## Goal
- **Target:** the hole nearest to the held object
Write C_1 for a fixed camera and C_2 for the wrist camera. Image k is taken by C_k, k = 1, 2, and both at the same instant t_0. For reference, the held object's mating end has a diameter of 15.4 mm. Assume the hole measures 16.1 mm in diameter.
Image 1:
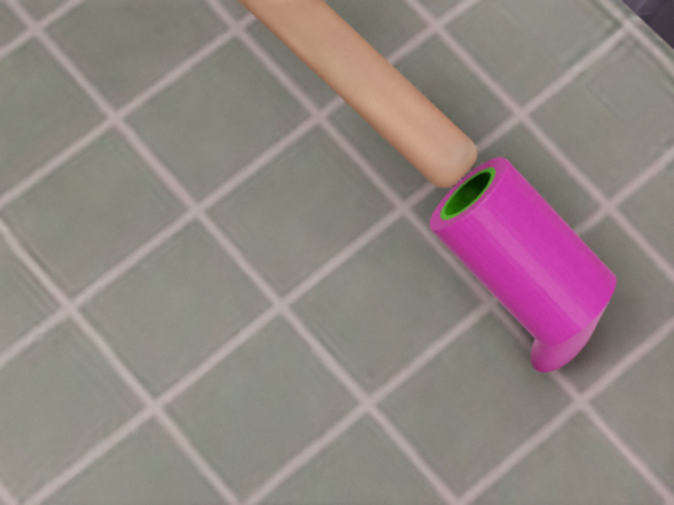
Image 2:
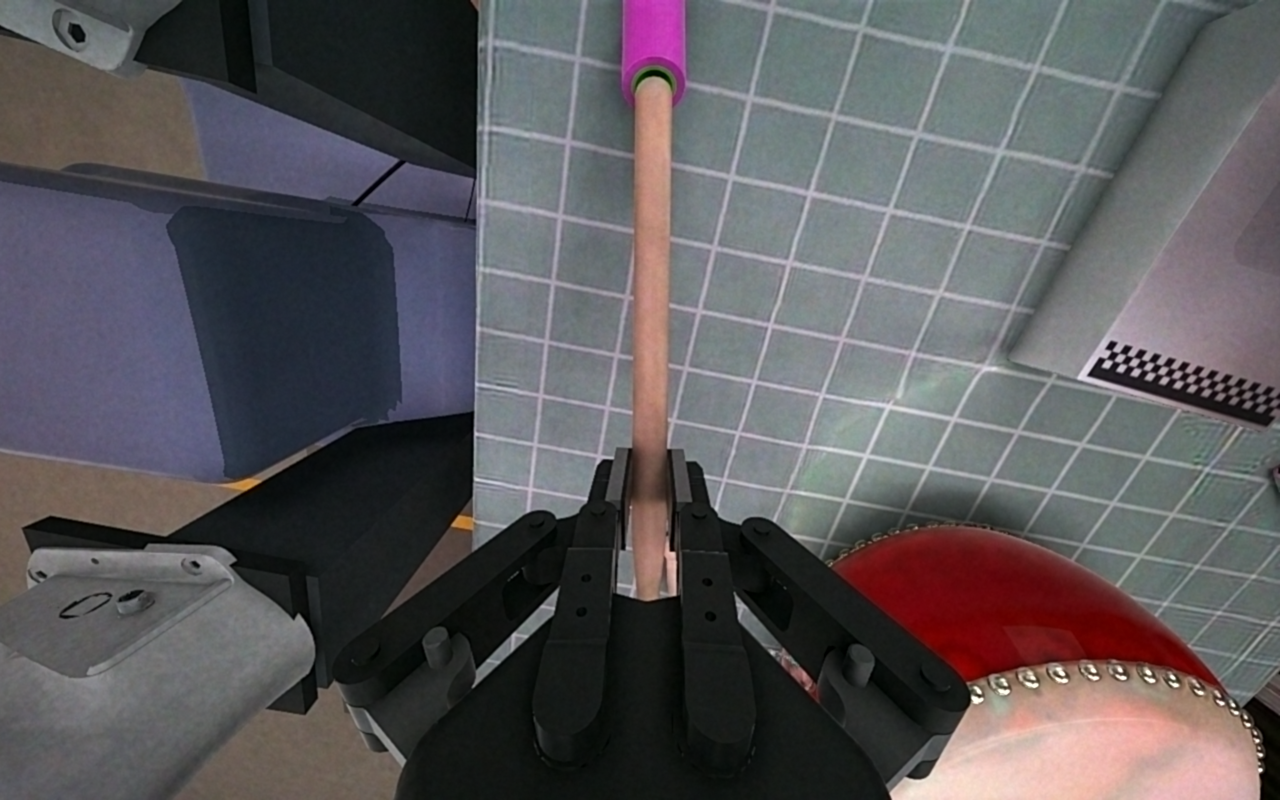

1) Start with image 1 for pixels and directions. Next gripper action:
Swing the held object's rear end 3° right and 9° toward the camera, pivoting on its leading end. Move the held object 2.9 mm left and 6.8 mm away from the camera. Then push it straight in.

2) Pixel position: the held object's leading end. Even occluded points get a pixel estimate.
[463, 172]

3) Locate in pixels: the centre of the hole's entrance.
[467, 193]

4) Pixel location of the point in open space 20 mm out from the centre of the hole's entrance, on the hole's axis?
[418, 141]

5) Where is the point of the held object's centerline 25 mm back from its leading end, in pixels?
[394, 107]

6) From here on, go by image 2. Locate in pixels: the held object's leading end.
[653, 86]

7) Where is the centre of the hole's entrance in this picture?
[653, 87]

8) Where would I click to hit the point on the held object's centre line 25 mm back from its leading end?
[653, 147]

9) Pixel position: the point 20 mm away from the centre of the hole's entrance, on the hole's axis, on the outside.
[653, 128]

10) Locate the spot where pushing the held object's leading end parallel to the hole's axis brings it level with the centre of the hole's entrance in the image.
[653, 71]

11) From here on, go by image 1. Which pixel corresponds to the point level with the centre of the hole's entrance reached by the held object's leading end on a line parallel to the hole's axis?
[481, 191]
